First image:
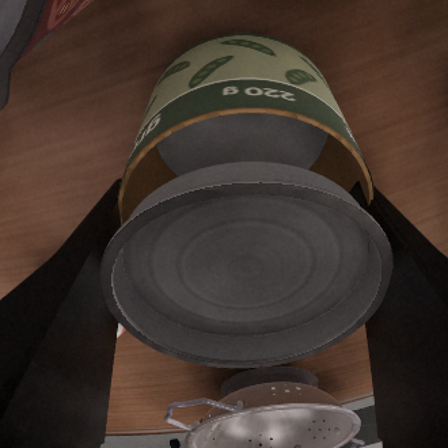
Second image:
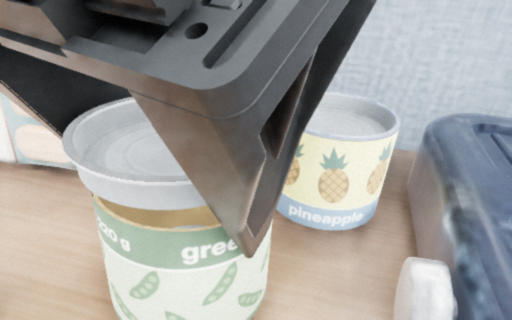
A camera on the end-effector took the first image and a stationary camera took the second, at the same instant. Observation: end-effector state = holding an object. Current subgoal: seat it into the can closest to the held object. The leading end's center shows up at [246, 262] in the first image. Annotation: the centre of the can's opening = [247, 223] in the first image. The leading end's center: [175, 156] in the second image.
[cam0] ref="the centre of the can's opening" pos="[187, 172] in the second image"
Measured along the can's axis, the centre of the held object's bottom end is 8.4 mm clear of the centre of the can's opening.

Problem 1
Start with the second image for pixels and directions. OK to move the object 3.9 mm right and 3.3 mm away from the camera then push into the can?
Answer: Yes. It's already straight, so go ahead.
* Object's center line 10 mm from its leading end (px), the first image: [248, 295]
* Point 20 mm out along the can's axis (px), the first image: [251, 285]
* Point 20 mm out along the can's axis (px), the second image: [185, 120]
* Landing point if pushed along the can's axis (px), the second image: [176, 178]
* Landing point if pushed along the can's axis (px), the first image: [245, 238]
